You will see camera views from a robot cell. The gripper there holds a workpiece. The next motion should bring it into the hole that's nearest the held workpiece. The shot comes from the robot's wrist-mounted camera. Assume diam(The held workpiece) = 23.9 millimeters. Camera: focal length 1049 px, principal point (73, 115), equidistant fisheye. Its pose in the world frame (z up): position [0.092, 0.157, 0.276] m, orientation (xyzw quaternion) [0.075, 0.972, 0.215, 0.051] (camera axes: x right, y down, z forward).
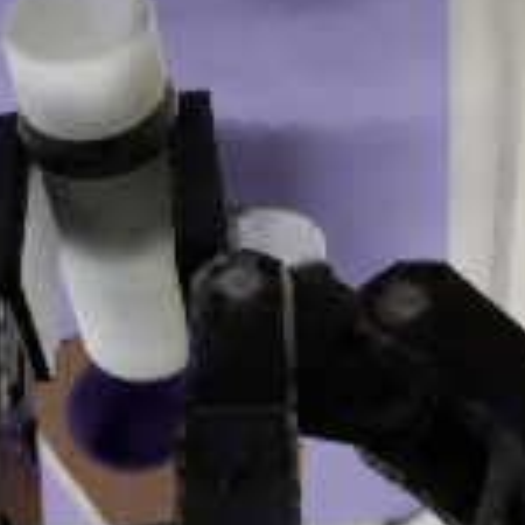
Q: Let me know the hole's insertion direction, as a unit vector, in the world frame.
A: [0.01, 0.90, -0.43]
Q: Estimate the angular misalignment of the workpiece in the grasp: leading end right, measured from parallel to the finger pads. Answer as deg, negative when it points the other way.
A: 0
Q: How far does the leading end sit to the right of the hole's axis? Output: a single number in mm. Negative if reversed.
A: 6
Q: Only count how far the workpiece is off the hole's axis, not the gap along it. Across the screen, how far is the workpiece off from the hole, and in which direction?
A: 6 mm to the right
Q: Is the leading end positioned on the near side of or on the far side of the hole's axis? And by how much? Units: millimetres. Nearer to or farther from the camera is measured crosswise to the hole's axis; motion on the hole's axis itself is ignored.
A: 0 mm
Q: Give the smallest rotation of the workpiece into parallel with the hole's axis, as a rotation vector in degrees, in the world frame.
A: [-6, 0, 0]
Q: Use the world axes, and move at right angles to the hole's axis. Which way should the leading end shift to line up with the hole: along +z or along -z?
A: +z
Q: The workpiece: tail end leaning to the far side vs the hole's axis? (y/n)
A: yes
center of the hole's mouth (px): (136, 407)
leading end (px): (147, 333)
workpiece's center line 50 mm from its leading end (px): (107, 153)
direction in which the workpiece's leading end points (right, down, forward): [0.18, 0.70, 0.69]
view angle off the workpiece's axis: 34°
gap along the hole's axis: 31 mm
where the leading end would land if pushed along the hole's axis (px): (163, 397)
